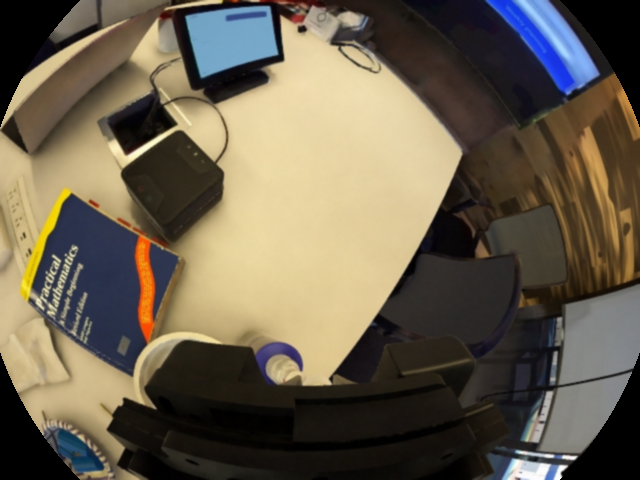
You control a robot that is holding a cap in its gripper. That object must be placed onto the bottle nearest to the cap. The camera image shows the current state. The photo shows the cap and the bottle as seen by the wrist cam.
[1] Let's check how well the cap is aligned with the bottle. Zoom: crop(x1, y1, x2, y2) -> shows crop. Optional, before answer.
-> crop(250, 340, 350, 440)
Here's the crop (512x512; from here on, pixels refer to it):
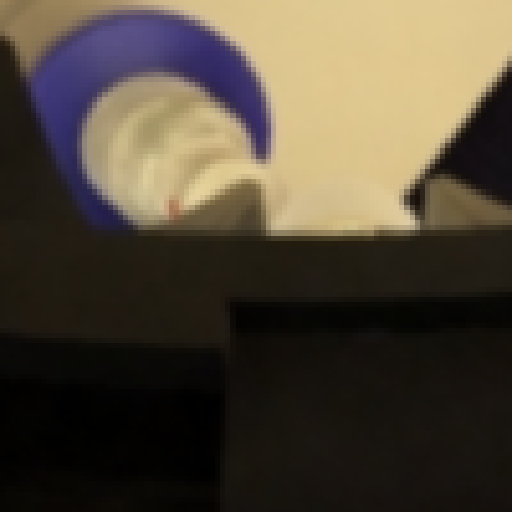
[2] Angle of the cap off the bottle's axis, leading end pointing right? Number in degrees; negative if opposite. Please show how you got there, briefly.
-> Leading end at (345, 252)
10 mm back along its center line: (346, 265)
If it were straight, that would be at (377, 272)
The difference has a component of 28.4 px left
At about 6.8 px/mm, that's 28.4 / 6.8 = 4.2 mm
Its tail end leans asin(4.2 / 10) = 25° that way, so its leading end points right
Final answer: 25
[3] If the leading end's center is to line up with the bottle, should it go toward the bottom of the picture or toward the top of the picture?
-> Up
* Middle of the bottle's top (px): (237, 210)
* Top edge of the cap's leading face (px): (345, 179)
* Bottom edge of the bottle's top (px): (237, 262)
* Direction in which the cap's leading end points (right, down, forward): [-0.01, 0.43, 0.90]
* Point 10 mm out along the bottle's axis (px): (261, 228)
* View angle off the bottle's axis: 26°
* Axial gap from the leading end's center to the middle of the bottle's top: 17.5 mm
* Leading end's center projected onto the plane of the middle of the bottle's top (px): (297, 220)
